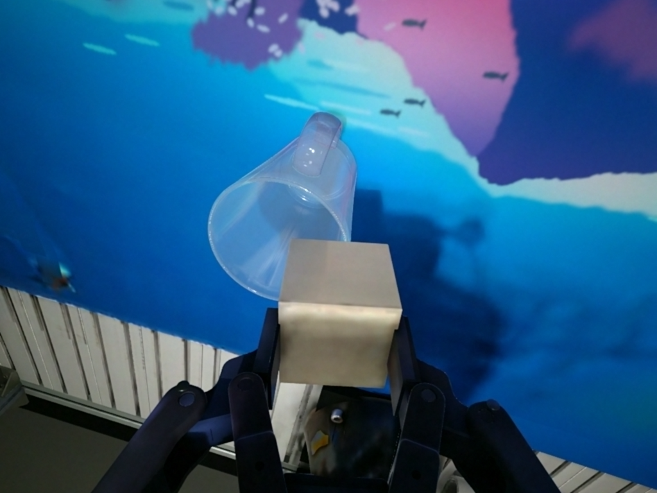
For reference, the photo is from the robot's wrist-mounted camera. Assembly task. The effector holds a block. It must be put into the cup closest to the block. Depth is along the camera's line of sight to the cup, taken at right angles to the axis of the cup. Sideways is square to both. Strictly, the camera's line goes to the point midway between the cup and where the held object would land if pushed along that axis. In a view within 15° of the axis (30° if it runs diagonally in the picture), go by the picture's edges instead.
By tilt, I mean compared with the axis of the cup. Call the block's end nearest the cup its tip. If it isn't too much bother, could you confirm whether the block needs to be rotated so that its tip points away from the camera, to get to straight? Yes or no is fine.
No
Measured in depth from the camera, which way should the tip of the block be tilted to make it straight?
Toward the camera
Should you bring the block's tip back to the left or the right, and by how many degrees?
The right, 9.3°
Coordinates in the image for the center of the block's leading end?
x=335, y=279
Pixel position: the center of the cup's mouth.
x=276, y=246
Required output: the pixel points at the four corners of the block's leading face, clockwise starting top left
x=290, y=237, x=388, y=243, x=375, y=316, x=289, y=311
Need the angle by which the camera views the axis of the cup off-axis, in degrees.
38.0°
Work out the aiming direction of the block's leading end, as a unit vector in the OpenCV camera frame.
[0.02, -0.55, 0.84]
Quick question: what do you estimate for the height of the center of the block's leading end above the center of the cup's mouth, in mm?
24.1 mm
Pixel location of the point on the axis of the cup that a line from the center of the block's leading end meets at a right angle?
x=263, y=269
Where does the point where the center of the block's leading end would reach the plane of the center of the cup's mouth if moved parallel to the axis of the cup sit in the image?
x=342, y=255
